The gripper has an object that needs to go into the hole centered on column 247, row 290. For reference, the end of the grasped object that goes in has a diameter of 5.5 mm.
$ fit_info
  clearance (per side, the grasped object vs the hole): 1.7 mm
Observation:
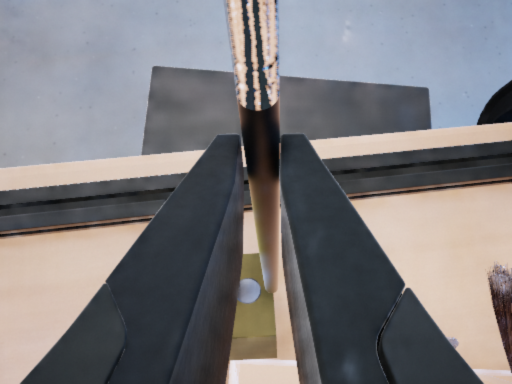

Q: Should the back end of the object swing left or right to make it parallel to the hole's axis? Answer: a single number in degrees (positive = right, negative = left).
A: 1
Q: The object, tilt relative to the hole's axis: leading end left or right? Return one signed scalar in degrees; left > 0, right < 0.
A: -1
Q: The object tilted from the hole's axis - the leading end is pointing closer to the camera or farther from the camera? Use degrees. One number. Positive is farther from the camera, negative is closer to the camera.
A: 4
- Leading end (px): [271, 287]
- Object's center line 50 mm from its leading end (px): [268, 236]
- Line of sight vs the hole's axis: 19°
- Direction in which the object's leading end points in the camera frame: [0.05, 0.46, 0.89]
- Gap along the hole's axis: 2.1 mm
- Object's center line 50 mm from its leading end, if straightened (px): [268, 223]
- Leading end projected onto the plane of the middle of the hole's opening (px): [271, 289]
